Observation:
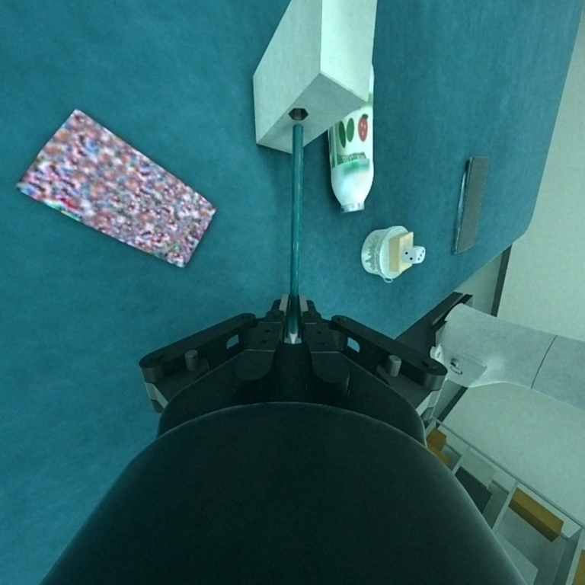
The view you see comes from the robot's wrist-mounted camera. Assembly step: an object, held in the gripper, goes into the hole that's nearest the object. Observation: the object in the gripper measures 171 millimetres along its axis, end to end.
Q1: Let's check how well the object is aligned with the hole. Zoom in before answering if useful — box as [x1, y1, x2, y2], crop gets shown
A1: [240, 90, 340, 190]
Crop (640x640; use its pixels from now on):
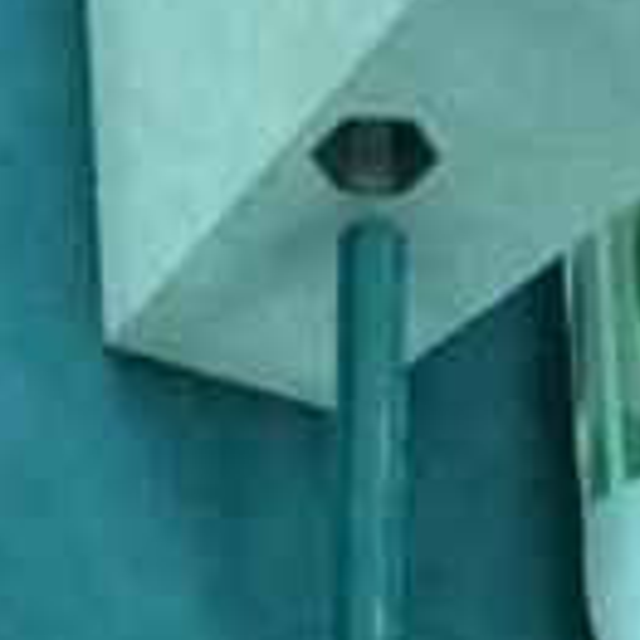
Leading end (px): (373, 232)
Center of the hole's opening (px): (375, 157)
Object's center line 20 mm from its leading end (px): (368, 459)
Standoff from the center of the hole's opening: 3.4 mm
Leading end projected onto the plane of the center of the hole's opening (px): (373, 192)
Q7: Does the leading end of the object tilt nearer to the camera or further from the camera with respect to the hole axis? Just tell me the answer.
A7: Nearer
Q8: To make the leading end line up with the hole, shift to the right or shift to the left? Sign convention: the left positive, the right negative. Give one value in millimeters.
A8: -0.2
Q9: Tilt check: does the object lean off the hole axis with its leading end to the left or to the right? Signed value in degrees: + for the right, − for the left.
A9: 1
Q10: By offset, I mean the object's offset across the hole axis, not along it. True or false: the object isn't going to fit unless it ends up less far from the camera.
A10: True
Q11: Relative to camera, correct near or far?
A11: Near
